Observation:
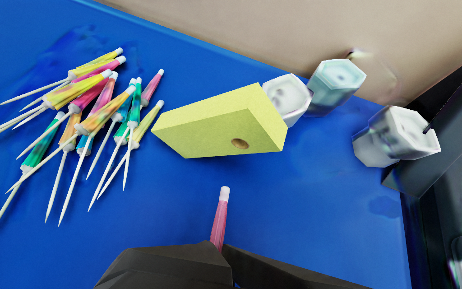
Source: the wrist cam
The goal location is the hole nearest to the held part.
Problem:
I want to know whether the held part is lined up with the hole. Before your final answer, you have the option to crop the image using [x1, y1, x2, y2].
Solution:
[150, 90, 310, 250]
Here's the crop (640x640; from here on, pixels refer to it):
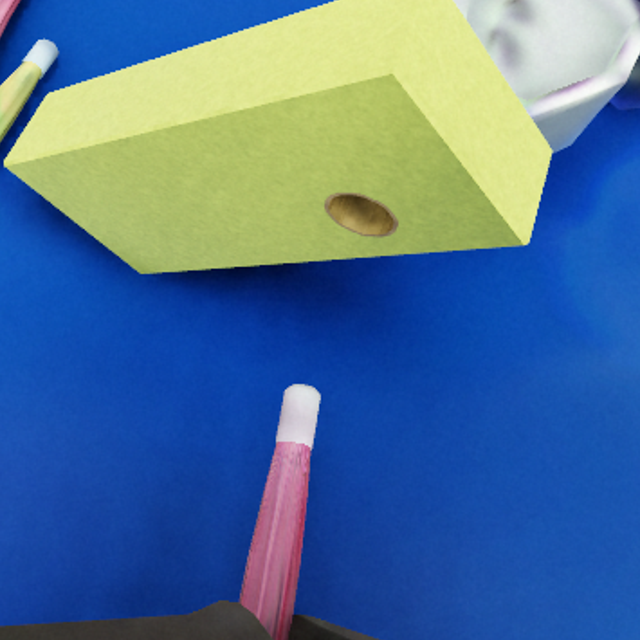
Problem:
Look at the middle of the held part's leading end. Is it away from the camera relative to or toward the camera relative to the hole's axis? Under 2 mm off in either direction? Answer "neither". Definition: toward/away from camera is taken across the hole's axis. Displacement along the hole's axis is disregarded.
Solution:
neither
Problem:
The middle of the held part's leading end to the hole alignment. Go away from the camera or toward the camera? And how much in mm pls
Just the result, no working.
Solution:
away, 0.2 mm
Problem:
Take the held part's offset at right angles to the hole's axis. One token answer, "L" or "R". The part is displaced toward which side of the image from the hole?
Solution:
R
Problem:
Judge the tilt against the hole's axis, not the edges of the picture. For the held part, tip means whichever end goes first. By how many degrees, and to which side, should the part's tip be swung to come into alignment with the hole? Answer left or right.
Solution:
10 degrees, right
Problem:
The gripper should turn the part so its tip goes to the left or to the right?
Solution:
So the tip goes to the right.
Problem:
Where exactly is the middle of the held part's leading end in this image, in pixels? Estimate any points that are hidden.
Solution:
[303, 386]
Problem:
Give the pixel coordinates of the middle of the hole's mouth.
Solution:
[361, 215]
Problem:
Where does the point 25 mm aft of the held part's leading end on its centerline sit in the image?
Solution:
[270, 578]
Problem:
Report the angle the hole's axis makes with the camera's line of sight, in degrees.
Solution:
60°
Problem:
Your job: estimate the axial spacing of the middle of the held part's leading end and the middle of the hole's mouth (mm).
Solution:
29.1 mm
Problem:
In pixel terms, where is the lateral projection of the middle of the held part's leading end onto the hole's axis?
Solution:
[297, 384]
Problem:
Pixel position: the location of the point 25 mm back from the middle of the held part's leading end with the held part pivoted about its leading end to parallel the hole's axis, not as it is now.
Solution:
[236, 568]
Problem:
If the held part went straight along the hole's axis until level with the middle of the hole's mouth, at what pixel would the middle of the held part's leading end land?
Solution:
[367, 216]
